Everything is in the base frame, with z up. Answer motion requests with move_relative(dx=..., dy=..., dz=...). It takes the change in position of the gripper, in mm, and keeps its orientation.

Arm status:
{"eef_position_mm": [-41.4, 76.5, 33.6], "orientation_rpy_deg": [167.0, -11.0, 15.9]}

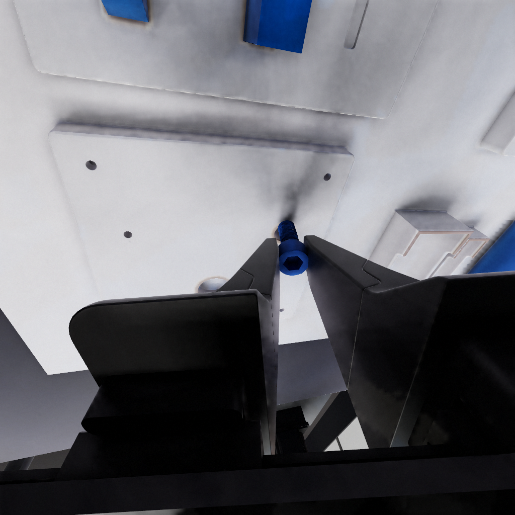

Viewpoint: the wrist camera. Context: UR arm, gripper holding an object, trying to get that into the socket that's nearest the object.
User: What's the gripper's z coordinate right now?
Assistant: 33.6 mm
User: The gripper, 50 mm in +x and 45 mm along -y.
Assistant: move_relative(dx=50.0, dy=-45.0, dz=0.0)
